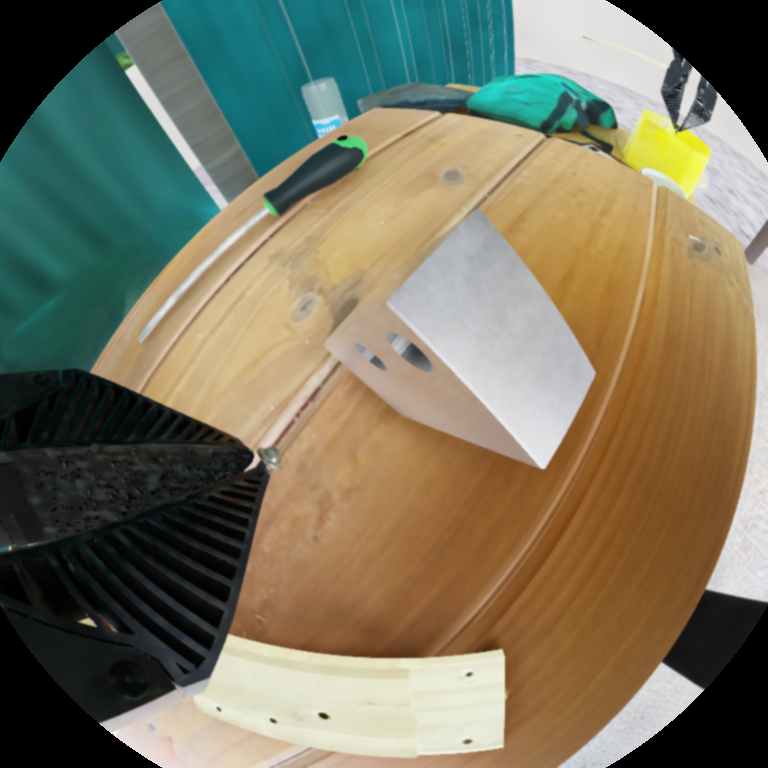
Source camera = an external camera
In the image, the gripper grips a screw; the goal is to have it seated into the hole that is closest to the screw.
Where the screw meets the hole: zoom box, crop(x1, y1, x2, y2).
crop(200, 300, 400, 500)
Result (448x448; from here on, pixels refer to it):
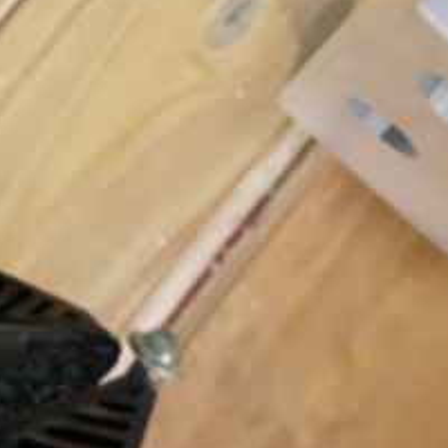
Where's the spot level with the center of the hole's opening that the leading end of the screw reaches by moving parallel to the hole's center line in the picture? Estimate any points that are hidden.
(364, 107)
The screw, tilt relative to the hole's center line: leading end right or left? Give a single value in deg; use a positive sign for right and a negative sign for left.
-1
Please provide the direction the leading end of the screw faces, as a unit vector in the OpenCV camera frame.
[0.62, -0.77, 0.14]
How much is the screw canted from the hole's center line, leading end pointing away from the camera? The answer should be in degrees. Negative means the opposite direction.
-1
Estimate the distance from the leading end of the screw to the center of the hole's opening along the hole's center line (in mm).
33.7
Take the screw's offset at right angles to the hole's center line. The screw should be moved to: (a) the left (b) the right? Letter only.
b
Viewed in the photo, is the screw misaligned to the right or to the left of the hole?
Left
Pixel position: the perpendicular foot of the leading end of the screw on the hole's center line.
(198, 349)
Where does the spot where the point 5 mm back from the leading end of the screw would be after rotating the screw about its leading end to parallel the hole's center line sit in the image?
(148, 366)
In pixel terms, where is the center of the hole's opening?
(382, 128)
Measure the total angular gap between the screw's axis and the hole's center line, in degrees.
1
